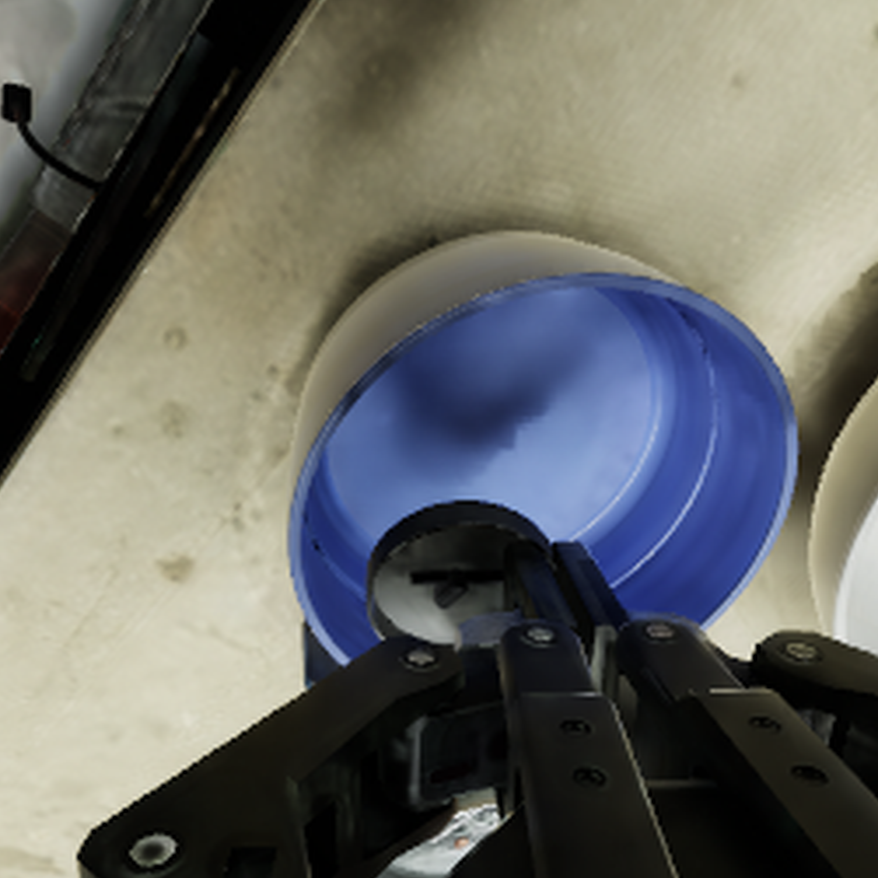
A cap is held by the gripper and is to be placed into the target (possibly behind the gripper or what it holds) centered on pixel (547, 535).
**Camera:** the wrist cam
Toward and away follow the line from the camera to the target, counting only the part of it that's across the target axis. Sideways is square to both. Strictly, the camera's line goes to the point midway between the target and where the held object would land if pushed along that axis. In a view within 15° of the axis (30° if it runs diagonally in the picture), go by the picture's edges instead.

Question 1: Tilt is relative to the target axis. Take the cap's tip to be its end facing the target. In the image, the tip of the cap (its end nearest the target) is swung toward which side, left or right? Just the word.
right
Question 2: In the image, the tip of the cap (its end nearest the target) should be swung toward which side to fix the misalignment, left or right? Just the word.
left
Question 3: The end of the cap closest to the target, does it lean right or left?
It leans right.
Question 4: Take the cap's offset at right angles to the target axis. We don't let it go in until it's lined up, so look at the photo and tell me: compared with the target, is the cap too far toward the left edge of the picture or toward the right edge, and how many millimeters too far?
Toward the left edge, 19.5 mm
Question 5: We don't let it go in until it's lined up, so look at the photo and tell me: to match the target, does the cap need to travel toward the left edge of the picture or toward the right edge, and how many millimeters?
Toward the right edge, 19.5 mm
